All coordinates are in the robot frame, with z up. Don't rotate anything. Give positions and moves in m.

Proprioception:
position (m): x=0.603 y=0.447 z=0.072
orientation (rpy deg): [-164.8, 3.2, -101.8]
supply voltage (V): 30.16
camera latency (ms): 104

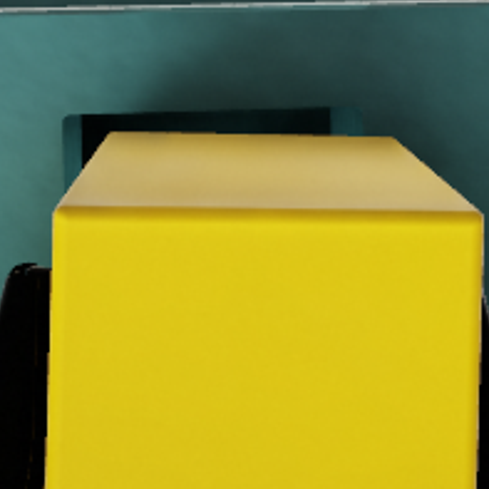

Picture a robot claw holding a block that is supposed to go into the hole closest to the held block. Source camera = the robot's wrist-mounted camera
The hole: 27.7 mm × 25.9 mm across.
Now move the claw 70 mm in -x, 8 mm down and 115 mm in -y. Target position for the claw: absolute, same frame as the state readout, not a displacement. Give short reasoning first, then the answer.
Now at x=0.603 y=0.447 z=0.072
Move by x=-0.070 y=-0.115 z=-0.008
x: 0.603 - 0.070 = 0.533
y: 0.447 - 0.115 = 0.332
z: 0.072 - 0.008 = 0.064
Answer: x=0.533 y=0.332 z=0.064
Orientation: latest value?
[-164.8, 3.2, -101.8]
